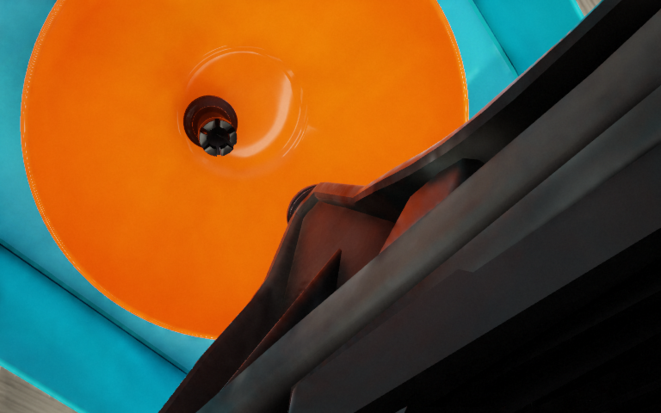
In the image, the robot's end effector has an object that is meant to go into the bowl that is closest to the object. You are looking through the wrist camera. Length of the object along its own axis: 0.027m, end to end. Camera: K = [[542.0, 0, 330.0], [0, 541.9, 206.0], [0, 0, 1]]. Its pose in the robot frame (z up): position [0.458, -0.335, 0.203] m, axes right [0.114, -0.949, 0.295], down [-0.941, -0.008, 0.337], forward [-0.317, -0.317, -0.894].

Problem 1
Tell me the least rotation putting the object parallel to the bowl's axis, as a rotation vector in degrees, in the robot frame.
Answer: [-1, -4, 0]
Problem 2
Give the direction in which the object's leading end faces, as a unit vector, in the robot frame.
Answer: [-0.07, 0.02, -1.00]
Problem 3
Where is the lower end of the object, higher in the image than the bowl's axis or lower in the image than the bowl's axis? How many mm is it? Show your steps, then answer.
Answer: Leading end at (316,213), bowl at (271,149)
Gap along the axis ≈ 1.0 mm
Pushed straight in, it lands at (315,212)
Its miss has a component of 67.1 px toward the bottom of the picture
Scale that way ≈ 3.6 px/mm
Offset = 67.1 / 3.6 = 18.6 mm
=> Lower, 18.6 mm
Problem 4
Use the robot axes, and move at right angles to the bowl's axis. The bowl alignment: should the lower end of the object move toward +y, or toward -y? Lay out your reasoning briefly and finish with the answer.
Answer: Move to the right ≈ -11.4 mm, along [0.12, -0.99, 0.00]
Move toward the bottom of the picture ≈ -18.7 mm, along [-0.99, -0.12, 0.00]
y: -11.4 × -0.99 + -18.7 × -0.12 = 13.5 mm
=> +y
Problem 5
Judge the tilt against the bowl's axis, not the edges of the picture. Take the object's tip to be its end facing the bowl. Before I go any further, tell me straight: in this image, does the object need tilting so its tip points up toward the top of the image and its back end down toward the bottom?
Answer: Yes
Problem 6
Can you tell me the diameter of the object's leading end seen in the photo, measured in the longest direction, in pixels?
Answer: 64 px
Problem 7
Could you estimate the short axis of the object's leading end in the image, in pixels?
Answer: 58 px
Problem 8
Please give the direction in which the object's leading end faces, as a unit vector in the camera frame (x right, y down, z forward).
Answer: [-0.32, -0.27, 0.91]
